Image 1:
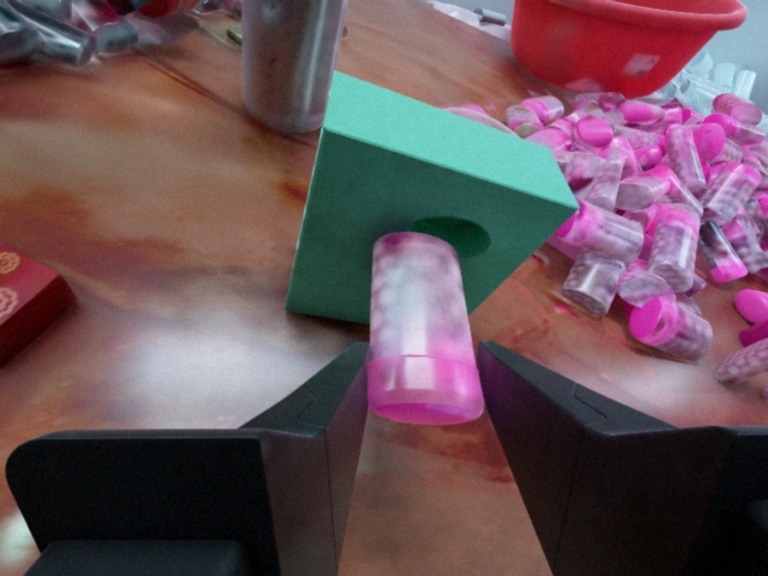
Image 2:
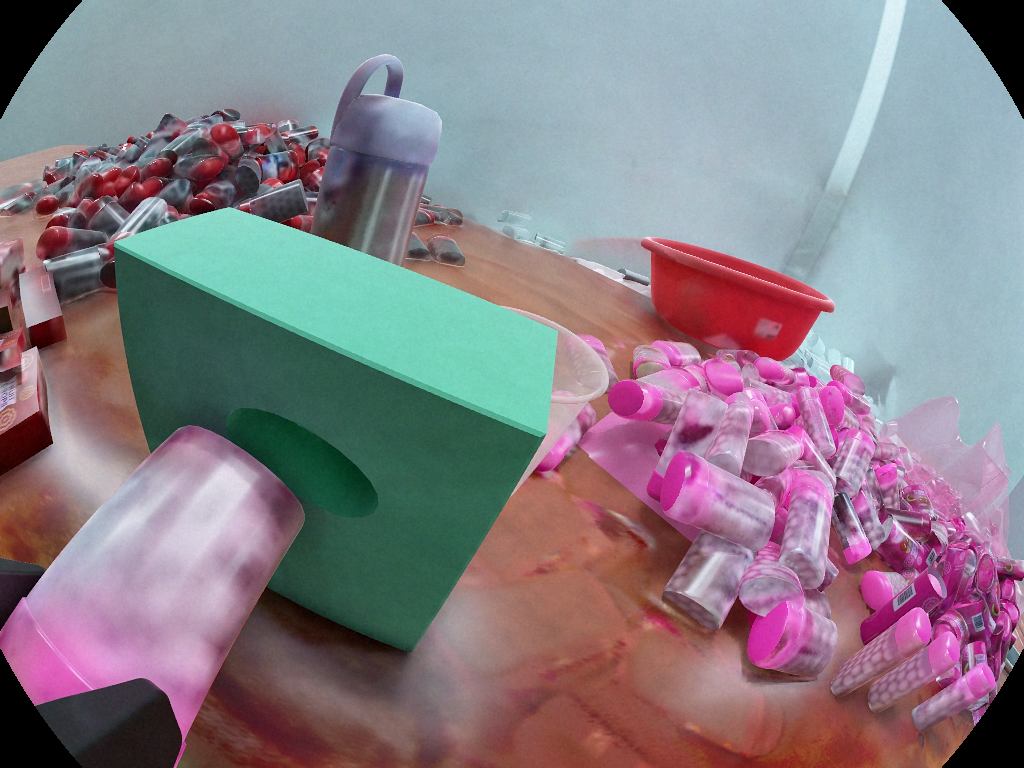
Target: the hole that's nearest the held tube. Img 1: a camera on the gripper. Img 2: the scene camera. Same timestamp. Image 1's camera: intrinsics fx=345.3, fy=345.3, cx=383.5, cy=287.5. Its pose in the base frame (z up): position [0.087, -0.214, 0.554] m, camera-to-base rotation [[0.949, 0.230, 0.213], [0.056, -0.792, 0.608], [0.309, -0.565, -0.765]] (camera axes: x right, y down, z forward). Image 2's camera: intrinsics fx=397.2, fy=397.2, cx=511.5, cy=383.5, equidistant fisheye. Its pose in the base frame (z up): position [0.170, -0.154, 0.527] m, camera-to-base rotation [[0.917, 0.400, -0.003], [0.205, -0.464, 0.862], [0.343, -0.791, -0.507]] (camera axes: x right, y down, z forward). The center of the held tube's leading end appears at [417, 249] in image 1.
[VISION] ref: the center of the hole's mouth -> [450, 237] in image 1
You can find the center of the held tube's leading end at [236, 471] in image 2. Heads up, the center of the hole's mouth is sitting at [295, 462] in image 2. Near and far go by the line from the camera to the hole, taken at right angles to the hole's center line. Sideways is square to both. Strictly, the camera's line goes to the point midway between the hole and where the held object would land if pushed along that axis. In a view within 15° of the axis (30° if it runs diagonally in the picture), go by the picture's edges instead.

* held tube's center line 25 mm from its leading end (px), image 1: [421, 302]
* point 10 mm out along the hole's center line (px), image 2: [267, 497]
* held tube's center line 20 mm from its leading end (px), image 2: [178, 543]
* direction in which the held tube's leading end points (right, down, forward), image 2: [0.16, -0.52, 0.84]
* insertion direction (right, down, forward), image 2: [0.14, -0.49, 0.86]
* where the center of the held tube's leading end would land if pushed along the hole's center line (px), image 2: [249, 456]
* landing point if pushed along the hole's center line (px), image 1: [416, 240]
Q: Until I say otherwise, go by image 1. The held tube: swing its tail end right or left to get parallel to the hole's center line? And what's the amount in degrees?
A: 1.2° right
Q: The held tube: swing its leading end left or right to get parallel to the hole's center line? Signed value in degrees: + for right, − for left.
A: -1.2
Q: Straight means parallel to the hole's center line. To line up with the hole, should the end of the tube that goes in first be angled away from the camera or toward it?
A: away
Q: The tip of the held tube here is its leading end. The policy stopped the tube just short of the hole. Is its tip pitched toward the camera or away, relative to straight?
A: Its tip is pitched toward the camera.
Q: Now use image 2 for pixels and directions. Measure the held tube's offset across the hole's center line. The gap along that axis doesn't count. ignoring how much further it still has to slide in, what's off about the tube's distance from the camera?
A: it's too far
